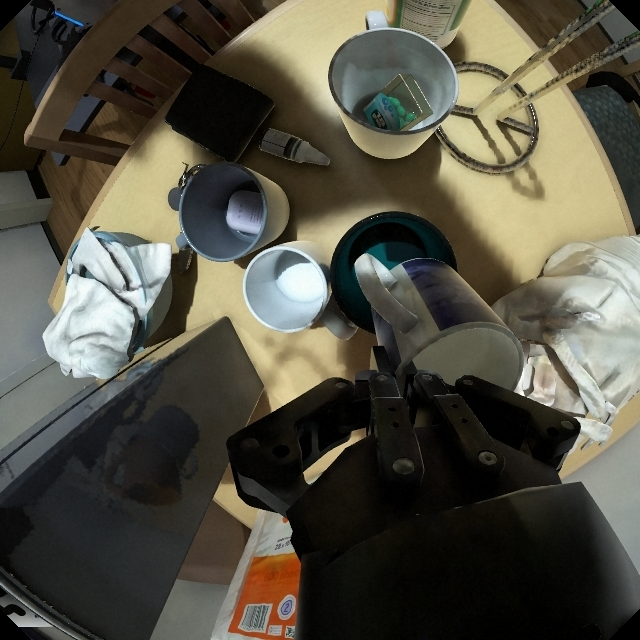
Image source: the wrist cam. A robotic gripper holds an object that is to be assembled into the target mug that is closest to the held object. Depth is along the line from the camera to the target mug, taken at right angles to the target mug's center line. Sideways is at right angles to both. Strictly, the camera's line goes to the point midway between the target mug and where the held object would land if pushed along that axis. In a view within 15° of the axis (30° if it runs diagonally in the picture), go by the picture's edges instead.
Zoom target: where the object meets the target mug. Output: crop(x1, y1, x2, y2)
crop(240, 170, 530, 460)
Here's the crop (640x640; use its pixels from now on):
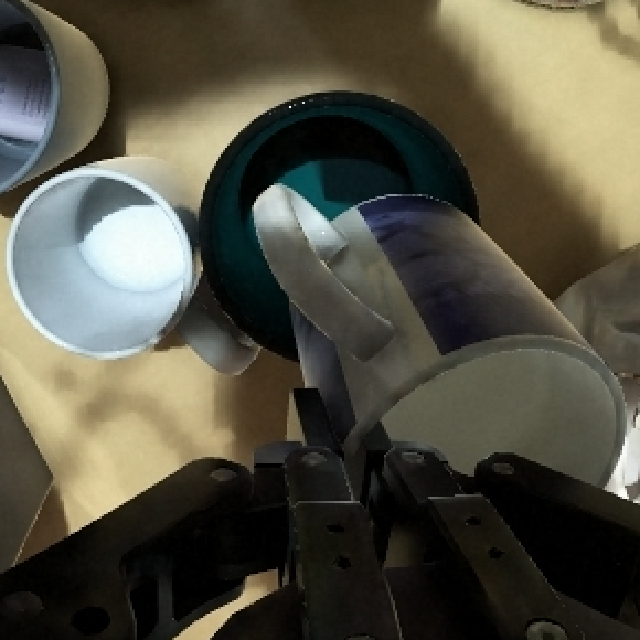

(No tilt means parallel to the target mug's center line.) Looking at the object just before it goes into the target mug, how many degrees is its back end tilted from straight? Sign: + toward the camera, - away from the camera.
-12°

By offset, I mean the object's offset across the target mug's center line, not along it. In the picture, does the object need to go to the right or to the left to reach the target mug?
It needs to go to the left.

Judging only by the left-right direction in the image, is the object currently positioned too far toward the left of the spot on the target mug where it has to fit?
No

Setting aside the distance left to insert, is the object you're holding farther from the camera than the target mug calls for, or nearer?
Farther

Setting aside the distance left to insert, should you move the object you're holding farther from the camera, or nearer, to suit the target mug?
Nearer

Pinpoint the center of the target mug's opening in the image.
x=342, y=238

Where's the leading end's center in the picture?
x=395, y=295

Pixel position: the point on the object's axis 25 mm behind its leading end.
x=414, y=332

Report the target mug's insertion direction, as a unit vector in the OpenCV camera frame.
[0.16, -0.34, 0.93]

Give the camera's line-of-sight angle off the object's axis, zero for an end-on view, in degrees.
32

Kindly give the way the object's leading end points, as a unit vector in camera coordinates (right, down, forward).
[0.03, -0.51, 0.86]

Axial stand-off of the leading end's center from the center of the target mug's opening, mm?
Hard to tell when looking along the axis: probably 6 to 31 mm. A look from the side would help.

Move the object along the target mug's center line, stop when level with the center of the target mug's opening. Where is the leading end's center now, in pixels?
x=390, y=287
